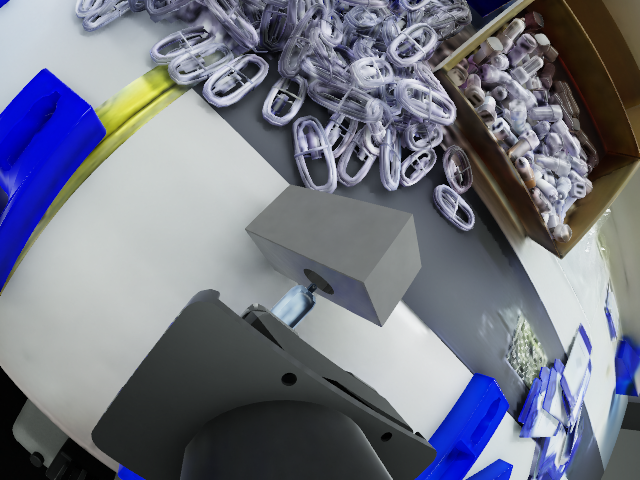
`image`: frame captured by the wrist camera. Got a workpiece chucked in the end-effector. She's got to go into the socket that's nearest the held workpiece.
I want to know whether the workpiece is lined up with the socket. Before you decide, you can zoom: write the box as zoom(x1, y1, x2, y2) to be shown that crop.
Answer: zoom(260, 250, 360, 350)
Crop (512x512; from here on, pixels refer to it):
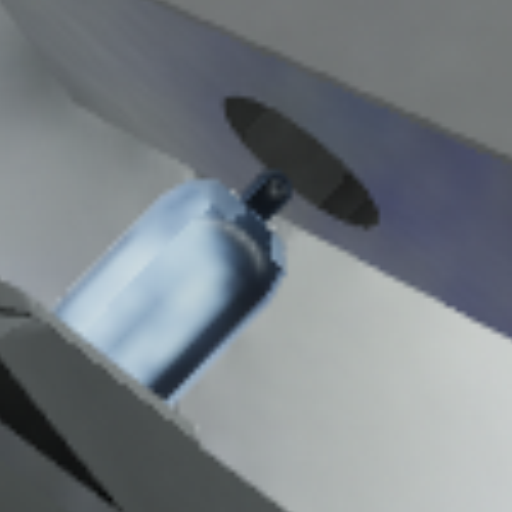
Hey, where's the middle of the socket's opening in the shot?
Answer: [299, 163]
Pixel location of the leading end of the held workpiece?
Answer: [285, 176]
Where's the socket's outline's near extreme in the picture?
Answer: [318, 140]
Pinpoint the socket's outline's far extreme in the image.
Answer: [283, 183]
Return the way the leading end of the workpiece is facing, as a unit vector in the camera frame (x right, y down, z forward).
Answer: [0.69, -0.71, 0.15]
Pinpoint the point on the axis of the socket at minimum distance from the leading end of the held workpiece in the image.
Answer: [285, 181]
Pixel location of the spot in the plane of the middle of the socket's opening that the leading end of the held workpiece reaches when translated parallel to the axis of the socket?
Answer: [300, 158]
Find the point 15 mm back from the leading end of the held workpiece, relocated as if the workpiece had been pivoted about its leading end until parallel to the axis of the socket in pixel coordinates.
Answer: [206, 270]
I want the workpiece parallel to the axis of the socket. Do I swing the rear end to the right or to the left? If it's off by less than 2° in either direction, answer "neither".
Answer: right
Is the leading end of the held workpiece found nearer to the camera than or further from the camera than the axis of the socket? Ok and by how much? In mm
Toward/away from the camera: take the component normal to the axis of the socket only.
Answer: Hard to tell from this view: somewhere between 4.0 mm nearer and 6.0 mm further. A closer look or another angle would help.
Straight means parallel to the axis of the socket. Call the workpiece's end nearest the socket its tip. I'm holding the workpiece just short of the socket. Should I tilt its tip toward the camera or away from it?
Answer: Away from the camera.
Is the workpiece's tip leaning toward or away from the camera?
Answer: It's leaning toward the camera.
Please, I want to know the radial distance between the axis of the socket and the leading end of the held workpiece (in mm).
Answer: 1.9
